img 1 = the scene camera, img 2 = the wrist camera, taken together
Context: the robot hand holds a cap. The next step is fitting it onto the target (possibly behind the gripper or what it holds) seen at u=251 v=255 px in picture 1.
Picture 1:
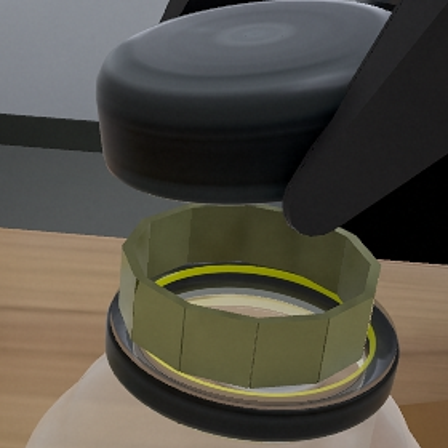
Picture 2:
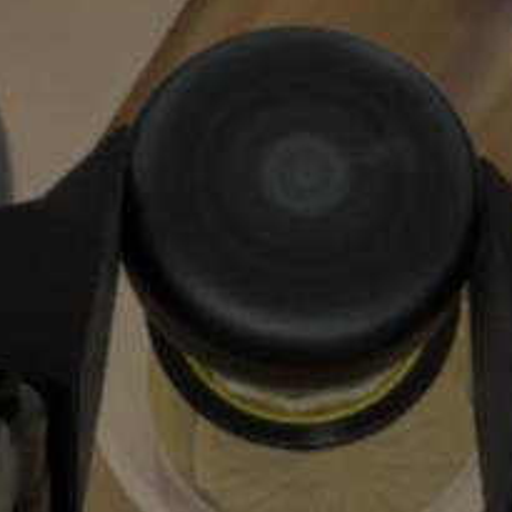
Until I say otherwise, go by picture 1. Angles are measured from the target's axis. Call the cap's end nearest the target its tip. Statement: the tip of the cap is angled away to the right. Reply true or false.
true
